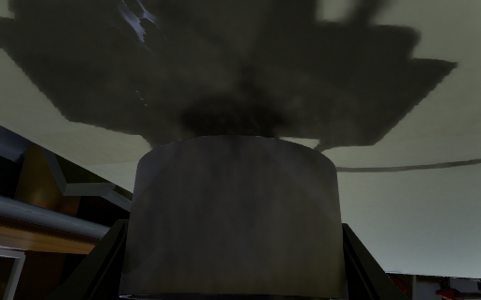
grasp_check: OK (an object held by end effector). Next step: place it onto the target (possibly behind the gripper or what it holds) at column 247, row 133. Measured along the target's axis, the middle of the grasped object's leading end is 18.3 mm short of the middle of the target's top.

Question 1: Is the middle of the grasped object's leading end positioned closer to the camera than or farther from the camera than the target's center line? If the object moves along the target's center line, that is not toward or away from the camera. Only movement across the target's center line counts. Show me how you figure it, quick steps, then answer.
Leading end at (236, 177), target at (247, 133)
Gap along the axis ≈ 18.3 mm
Pushed straight on, it lands at (240, 138)
Its miss has a component of 5.5 px farther from the camera
Scale that way ≈ 0.91 px/mm
Offset = 5.5 / 0.91 = 6.0 mm
Answer: Farther

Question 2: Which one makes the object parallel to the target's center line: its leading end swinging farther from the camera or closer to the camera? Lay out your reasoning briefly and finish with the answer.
If it were straight, the object would be seen about 73° from end-on
It's seen about 70° from end-on
Its back end leans 73 - 70 = 3° closer to the camera, so its leading end points farther from the camera
Answer: Closer

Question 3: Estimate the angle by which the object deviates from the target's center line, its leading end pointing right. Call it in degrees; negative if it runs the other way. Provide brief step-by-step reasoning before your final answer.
Leading end at (236, 177)
30 mm back along its center line: (235, 250)
If it were straight, that would be at (230, 250)
The difference has a component of 4.2 px right
At about 2.56 px/mm, that's 4.2 / 2.56 = 1.6 mm
Its back end leans asin(1.6 / 30) = 3° that way, so its leading end points left
Answer: -3

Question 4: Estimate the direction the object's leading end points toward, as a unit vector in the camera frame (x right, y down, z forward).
[0.02, -0.91, 0.41]
